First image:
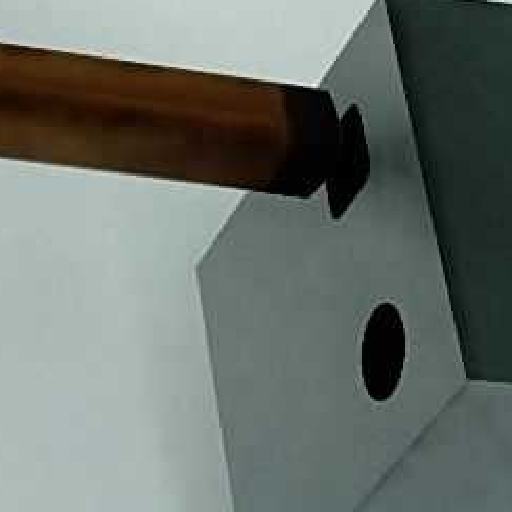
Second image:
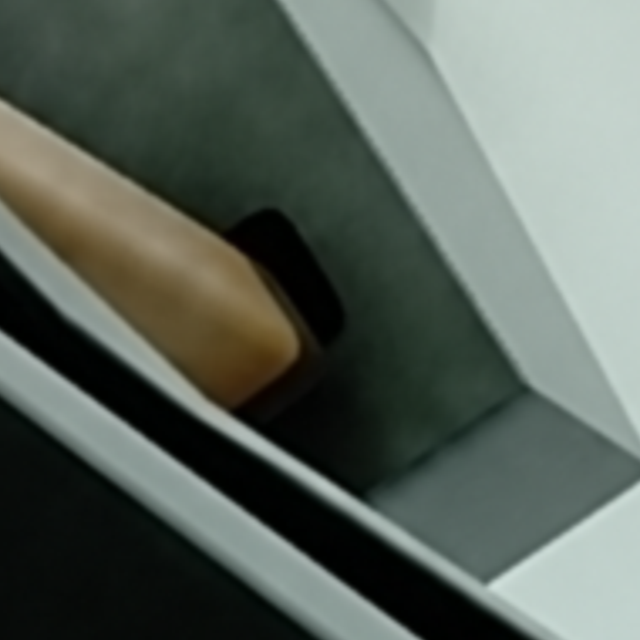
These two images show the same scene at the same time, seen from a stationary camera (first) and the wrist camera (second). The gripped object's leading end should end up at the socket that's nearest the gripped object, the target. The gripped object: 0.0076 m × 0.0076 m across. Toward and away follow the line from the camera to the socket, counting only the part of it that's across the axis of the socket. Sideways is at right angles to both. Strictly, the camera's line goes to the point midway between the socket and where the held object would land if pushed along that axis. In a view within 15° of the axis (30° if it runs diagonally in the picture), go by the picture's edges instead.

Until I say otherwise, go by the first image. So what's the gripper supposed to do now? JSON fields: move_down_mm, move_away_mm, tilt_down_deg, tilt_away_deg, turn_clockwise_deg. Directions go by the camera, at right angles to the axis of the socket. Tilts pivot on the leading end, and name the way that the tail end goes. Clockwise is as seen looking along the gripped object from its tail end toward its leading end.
{"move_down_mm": 1.3, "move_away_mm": 3.4, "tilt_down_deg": 1, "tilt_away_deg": 1, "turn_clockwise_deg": 2}

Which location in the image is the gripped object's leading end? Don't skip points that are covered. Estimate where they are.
[326, 145]

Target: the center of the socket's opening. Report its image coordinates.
[344, 161]

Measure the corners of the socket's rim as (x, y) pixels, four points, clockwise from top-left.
[356, 96], [372, 174], [333, 227], [318, 150]

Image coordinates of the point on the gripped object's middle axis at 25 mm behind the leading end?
[50, 107]

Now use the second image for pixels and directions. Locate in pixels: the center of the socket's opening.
[251, 304]

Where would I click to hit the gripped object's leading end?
[244, 357]

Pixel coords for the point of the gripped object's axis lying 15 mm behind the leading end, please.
[141, 299]

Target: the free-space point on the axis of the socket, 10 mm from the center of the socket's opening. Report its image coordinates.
[182, 263]

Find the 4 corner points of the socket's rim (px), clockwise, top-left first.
[150, 285], [275, 197], [355, 323], [226, 413]

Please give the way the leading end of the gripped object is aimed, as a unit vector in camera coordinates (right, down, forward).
[0.43, 0.31, 0.85]

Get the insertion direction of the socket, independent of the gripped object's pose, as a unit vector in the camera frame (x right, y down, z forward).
[0.45, 0.32, 0.84]

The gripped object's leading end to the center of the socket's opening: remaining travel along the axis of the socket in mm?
3.5 mm

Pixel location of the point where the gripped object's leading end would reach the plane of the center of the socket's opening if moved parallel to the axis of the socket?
[267, 370]

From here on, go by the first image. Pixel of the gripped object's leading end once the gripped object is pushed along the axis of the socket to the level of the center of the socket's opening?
[363, 149]

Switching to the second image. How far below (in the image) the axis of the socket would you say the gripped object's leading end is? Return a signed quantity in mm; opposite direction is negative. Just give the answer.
+2.5

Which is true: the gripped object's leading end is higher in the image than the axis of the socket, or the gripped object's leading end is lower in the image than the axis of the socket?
lower
